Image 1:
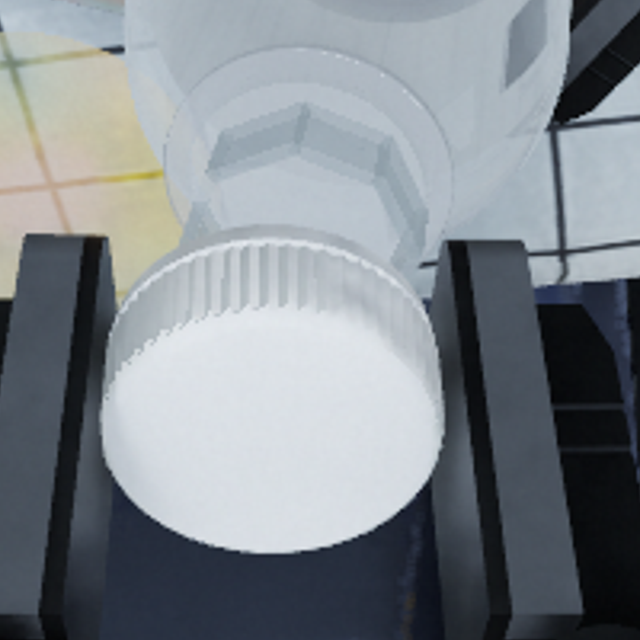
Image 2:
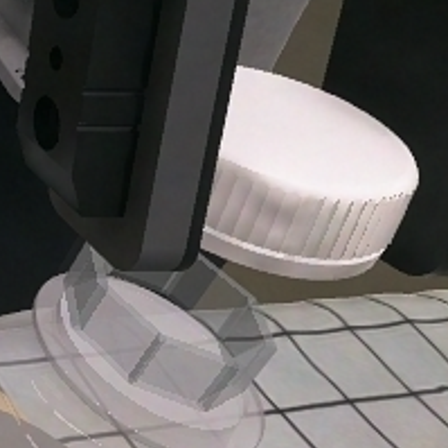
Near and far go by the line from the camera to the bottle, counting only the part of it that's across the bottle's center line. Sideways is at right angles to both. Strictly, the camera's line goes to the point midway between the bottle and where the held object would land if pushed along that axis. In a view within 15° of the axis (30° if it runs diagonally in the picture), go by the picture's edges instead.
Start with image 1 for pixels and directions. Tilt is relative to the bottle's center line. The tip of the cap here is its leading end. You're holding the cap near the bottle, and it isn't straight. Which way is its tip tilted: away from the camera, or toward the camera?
toward

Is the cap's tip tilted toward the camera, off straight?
Yes.

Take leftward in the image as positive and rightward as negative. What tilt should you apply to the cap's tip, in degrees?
-9°

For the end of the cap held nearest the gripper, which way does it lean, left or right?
right

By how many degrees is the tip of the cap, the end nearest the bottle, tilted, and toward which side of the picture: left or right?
9° to the left

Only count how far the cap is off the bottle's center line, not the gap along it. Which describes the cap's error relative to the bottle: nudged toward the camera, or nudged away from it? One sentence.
It's nudged away from the camera.

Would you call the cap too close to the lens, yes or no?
No
